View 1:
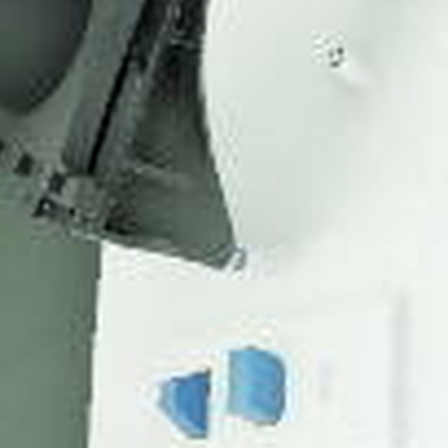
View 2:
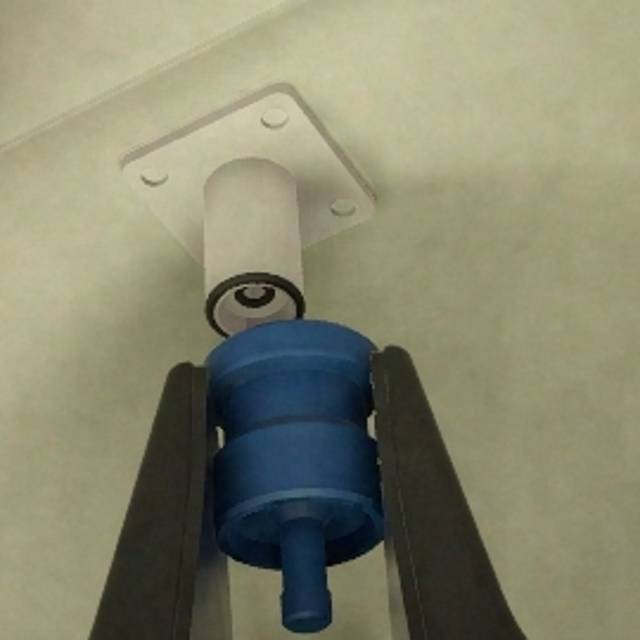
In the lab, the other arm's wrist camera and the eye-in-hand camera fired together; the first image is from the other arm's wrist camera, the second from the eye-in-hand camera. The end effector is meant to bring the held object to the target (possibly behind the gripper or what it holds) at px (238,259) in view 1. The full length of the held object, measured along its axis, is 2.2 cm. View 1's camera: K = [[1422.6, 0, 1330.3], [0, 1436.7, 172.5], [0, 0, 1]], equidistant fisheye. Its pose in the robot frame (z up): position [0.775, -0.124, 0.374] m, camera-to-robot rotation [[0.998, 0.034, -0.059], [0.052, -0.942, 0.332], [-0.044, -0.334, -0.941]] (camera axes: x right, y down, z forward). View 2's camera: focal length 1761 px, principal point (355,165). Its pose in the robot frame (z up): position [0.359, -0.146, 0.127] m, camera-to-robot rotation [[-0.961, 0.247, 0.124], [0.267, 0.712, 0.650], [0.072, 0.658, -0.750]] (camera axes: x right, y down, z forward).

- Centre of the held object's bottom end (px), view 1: (221,252)
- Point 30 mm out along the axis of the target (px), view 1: (180,231)
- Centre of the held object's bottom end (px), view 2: (291,364)
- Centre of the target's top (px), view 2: (255,312)
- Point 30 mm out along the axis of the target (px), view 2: (267,617)
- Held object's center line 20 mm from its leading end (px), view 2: (306,595)
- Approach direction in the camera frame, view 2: [-0.07, -0.66, 0.75]
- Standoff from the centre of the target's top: 6.4 mm
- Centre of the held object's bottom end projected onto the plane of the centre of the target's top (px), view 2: (288,307)
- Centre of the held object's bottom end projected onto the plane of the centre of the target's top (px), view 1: (233,257)

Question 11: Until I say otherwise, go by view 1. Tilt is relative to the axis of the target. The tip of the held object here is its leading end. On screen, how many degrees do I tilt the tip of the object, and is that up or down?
11°, up

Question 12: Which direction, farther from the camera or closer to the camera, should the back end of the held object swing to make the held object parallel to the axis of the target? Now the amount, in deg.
0°

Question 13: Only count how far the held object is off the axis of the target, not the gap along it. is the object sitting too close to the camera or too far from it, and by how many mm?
too far from the camera, 2.8 mm

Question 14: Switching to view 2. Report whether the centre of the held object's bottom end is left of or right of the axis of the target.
Right
